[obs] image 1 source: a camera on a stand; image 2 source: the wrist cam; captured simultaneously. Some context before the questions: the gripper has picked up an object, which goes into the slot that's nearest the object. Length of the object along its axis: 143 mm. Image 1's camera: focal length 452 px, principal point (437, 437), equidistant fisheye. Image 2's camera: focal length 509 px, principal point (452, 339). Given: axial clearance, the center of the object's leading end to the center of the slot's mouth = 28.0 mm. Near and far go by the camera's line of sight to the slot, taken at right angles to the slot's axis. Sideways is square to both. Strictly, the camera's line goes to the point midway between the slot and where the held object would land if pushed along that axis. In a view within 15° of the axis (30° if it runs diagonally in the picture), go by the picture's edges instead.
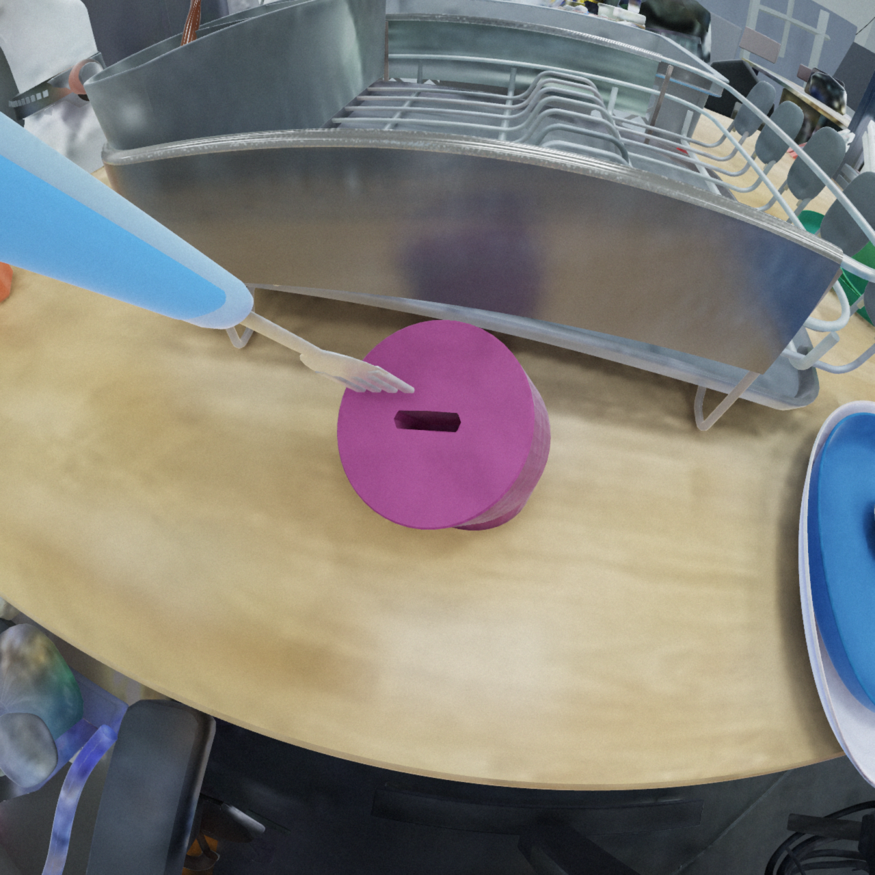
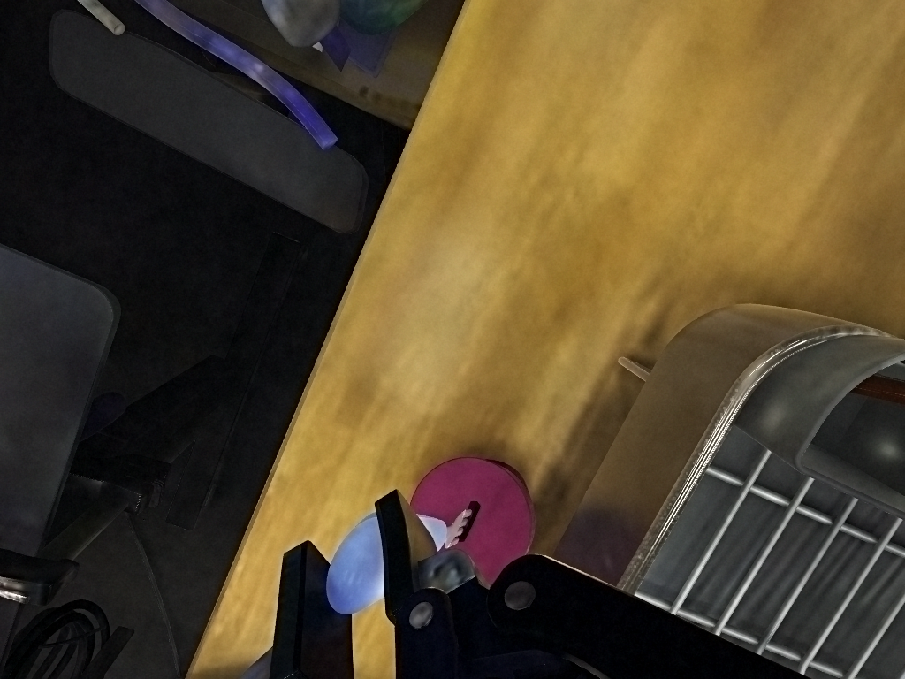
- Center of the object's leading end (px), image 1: (385, 390)
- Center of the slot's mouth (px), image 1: (426, 420)
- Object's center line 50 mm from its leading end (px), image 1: (256, 324)
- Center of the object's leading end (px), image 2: (463, 526)
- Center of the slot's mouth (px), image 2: (467, 521)
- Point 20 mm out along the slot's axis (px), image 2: (460, 523)
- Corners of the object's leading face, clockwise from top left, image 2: (469, 509), (472, 510), (457, 543), (454, 542)
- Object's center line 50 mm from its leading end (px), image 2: (438, 535)
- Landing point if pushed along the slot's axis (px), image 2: (473, 523)
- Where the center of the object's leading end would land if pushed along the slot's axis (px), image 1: (426, 410)

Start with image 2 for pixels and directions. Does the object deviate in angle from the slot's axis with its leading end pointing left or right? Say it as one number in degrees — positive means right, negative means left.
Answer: 0

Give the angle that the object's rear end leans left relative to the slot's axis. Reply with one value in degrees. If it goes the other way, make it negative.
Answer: 0

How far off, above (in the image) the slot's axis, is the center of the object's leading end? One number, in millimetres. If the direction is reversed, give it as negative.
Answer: -1.1

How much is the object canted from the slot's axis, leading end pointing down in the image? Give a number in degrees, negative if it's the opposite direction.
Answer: -1

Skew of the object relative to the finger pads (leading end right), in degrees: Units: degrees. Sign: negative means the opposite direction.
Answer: 5

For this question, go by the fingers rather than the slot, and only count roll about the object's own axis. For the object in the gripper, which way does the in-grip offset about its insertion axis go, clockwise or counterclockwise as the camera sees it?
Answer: counterclockwise

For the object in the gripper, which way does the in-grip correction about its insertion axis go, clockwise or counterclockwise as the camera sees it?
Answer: clockwise

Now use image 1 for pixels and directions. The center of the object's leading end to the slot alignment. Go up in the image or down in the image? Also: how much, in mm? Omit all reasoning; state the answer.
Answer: Down, 2.9 mm

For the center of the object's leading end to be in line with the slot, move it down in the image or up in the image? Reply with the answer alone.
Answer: Down
